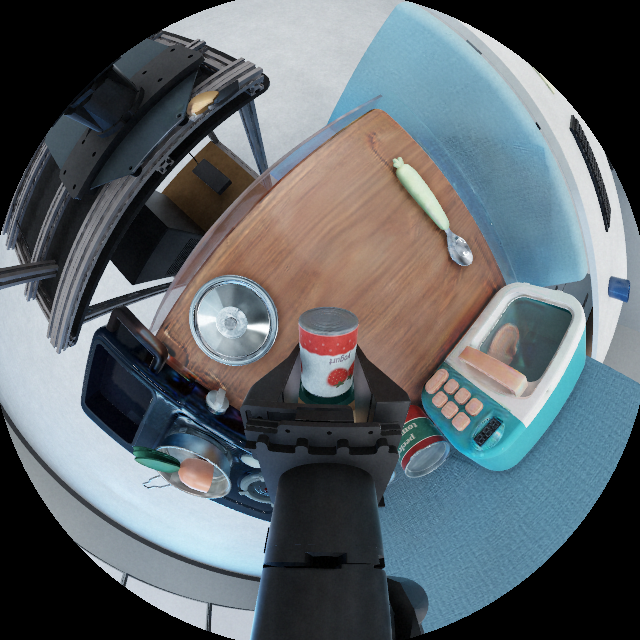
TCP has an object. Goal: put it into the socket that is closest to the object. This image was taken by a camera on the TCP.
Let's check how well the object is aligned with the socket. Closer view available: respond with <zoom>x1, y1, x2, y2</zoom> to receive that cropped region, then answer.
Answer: <zoom>240, 270, 400, 430</zoom>
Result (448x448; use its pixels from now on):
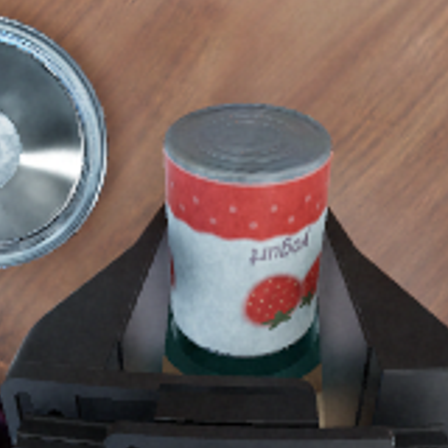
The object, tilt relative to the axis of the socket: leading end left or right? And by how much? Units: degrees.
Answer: Left, 1°
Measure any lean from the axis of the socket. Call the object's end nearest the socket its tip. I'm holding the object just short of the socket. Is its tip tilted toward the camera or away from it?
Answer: Toward the camera.
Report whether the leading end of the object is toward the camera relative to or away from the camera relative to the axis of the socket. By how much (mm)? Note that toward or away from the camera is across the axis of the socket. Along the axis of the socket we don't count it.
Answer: Toward, 3.0 mm
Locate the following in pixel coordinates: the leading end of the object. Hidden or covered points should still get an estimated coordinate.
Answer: (243, 307)
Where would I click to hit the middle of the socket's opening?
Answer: (245, 320)
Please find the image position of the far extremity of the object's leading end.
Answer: (243, 264)
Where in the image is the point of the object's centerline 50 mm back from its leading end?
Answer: (247, 172)
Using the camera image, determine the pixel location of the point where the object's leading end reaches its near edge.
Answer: (243, 358)
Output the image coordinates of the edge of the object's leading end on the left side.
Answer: (173, 305)
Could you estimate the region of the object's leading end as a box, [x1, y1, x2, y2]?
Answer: [173, 265, 313, 358]
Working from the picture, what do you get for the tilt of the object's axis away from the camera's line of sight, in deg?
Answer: 48°
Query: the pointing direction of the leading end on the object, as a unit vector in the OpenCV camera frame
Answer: [-0.01, 0.89, 0.45]
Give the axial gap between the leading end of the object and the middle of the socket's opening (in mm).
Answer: 9.2 mm
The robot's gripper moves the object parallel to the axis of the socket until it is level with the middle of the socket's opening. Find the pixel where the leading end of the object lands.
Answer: (243, 327)
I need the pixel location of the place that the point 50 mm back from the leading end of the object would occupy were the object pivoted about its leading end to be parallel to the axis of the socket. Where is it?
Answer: (244, 177)
